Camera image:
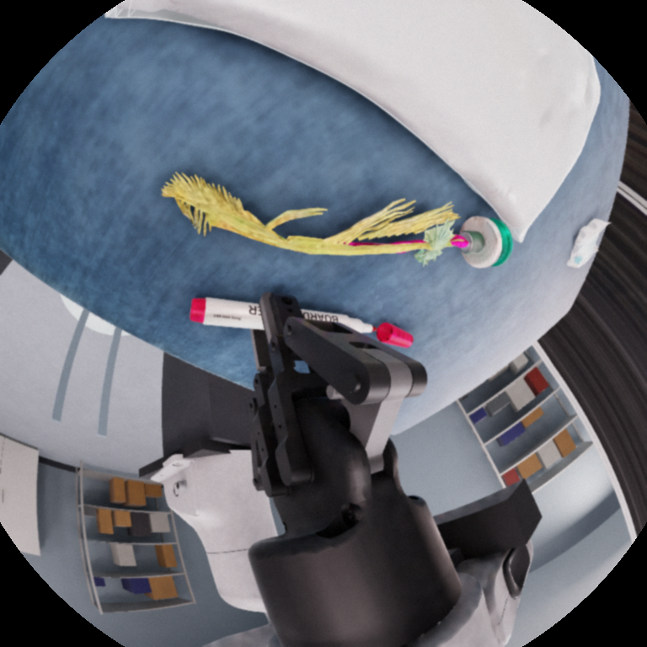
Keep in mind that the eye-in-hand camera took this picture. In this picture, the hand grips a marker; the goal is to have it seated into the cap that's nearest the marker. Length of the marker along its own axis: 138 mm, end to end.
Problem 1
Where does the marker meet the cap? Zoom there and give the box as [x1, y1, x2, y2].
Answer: [320, 270, 420, 370]
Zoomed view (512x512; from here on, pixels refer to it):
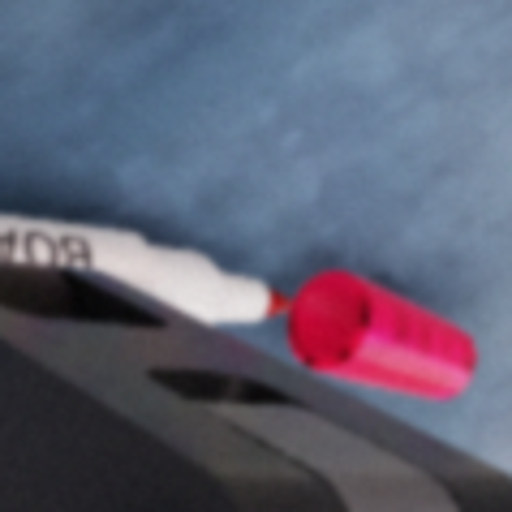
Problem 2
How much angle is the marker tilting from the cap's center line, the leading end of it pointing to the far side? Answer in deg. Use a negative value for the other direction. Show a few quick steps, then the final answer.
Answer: Leading end at (289, 304)
20 mm back along its center line: (189, 293)
If it were straight, that would be at (207, 274)
The difference has a component of 12.7 px to the far side
At about 4.98 px/mm, that's 12.7 / 4.98 = 2.6 mm
Its tail end leans asin(2.6 / 20) = 7° that way, so its leading end points to the near side
Answer: -7
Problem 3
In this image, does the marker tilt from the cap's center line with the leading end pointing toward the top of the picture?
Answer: Yes
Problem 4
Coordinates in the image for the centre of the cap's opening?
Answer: (327, 320)
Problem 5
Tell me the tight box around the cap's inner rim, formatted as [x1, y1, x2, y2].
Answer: [295, 282, 359, 358]
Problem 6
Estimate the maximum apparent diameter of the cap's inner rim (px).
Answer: 78 px
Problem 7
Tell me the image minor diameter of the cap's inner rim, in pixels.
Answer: 62 px
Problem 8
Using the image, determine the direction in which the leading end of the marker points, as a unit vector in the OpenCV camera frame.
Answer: [0.85, 0.09, 0.51]
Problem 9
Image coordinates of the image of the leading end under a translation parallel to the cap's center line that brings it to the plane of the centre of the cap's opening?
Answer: (330, 319)
